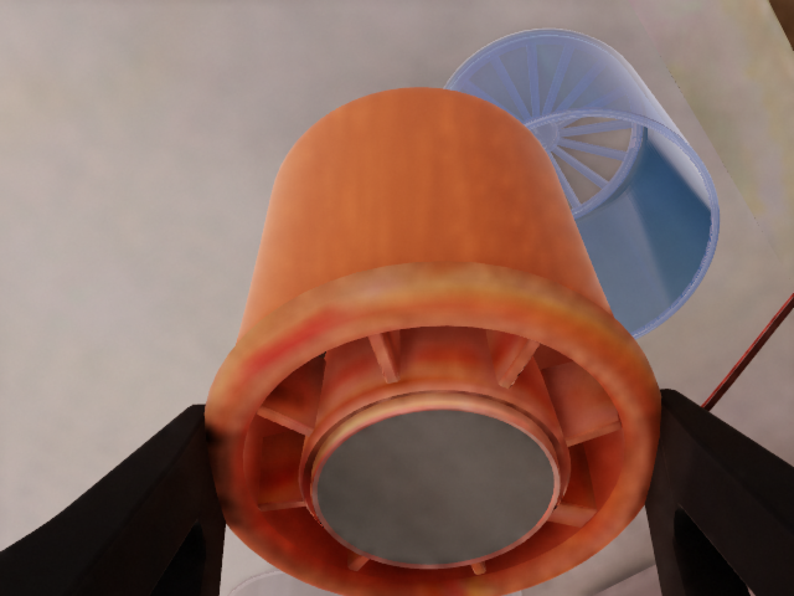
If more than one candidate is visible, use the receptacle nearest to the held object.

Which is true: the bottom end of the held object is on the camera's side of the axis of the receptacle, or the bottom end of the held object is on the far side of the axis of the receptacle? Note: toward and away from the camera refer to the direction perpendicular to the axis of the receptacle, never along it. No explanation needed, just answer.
Camera's side
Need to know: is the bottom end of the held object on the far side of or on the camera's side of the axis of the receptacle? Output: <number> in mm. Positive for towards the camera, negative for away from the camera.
23.8
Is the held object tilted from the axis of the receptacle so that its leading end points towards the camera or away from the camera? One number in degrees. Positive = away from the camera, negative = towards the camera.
-5.5
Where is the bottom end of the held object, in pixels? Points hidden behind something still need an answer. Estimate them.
[415, 219]
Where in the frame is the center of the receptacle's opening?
[576, 243]
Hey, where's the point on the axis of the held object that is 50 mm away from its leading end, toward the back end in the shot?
[431, 438]
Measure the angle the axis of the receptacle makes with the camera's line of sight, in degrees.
31.9 deg
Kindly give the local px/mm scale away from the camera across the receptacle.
4.3
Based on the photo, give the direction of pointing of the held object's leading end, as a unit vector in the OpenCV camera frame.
[-0.03, -0.62, 0.78]
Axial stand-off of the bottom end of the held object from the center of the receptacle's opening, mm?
19.3 mm
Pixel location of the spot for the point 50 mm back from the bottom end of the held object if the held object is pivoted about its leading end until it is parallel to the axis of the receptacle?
[428, 410]
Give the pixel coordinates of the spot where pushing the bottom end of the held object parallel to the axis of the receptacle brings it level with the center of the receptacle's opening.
[412, 170]
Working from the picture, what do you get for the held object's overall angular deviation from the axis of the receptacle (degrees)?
5.6 deg
